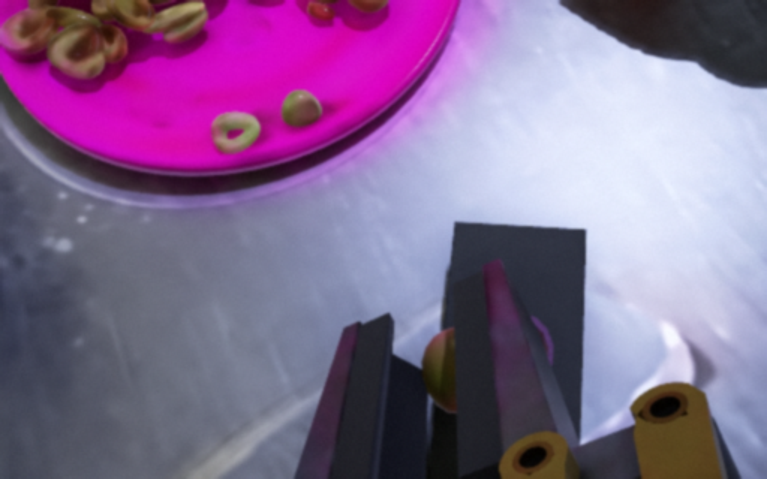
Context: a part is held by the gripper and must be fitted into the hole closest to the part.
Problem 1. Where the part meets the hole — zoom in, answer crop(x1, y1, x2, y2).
crop(280, 169, 590, 479)
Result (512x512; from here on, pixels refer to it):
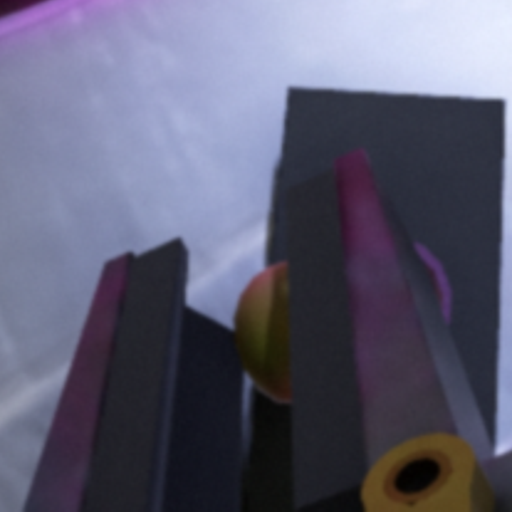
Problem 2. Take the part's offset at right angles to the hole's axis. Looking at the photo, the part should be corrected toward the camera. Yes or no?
No
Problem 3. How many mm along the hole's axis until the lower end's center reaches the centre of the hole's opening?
18.9 mm
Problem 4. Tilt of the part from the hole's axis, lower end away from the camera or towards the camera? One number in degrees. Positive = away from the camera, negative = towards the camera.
2
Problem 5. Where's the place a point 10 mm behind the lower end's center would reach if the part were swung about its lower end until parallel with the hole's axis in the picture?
(293, 313)
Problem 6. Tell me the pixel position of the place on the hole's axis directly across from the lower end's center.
(386, 274)
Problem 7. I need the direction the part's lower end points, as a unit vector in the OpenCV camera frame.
[0.21, 0.39, 0.90]
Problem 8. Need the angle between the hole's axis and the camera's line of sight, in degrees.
17
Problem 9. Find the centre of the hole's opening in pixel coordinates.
(384, 312)
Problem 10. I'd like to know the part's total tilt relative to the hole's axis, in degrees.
5
